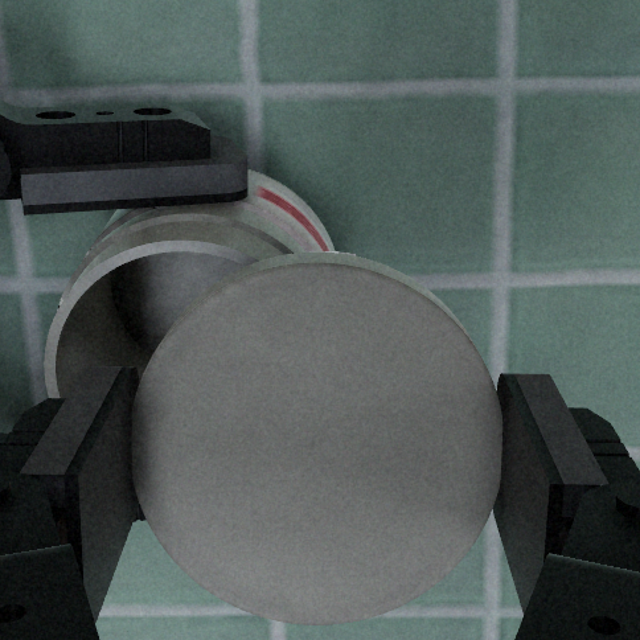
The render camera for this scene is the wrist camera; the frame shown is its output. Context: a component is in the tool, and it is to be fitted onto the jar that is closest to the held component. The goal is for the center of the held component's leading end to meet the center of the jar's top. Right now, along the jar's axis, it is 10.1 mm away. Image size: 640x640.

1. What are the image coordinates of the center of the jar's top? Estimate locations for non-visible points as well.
[188, 377]

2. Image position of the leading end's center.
[317, 426]

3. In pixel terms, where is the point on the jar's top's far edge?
[168, 502]

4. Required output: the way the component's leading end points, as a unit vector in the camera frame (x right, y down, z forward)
[0.01, -0.15, 0.99]

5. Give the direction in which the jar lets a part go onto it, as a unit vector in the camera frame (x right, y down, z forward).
[0.02, -0.33, 0.94]

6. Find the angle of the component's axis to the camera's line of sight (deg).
17

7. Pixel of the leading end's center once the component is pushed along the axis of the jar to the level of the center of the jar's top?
[318, 396]

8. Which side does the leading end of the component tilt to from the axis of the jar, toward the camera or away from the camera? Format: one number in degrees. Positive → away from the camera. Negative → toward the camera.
11

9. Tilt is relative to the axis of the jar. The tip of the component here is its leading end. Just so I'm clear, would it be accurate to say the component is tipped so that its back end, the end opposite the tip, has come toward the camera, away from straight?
Yes
